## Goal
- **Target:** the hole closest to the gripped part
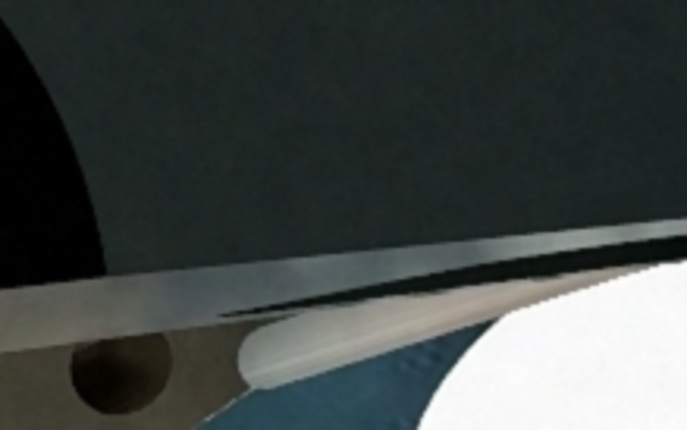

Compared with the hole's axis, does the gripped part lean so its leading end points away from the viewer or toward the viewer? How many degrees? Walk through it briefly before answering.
Leading end at [261, 359]
20 mm back along its center line: [396, 315]
If it were straight, that would be at [380, 292]
The difference has a component of 4.1 px away from the viewer
At about 9.81 px/mm, that's 4.1 / 9.81 = 0.4 mm
Its back end leans asin(0.4 / 20) = 1° that way, so its leading end points toward the viewer
Answer: Toward, 1 deg
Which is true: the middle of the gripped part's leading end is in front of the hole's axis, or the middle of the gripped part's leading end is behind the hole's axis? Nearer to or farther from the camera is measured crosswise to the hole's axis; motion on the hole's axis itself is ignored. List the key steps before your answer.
Leading end at [261, 359], hole at [122, 364]
Gap along the axis ≈ 14.1 mm
Pushed straight in, it lands at [184, 401]
Its miss has a component of 38.4 px away from the viewer
Scale that way ≈ 10.45 px/mm
Offset = 38.4 / 10.45 = 3.7 mm
Answer: Behind
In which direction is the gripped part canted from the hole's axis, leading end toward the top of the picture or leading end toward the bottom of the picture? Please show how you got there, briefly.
Leading end at [261, 359]
20 mm back along its center line: [396, 315]
If it were straight, that would be at [380, 292]
The difference has a component of 27.4 px toward the bottom of the picture
At about 10.81 px/mm, that's 27.4 / 10.81 = 2.5 mm
Its back end leans asin(2.5 / 20) = 7° that way, so its leading end points toward the top of the picture
Answer: Up
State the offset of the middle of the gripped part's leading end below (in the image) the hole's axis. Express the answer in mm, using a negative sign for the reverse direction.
6.5
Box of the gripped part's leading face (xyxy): [233, 328, 287, 390]
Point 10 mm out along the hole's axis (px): [174, 332]
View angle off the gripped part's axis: 35 deg
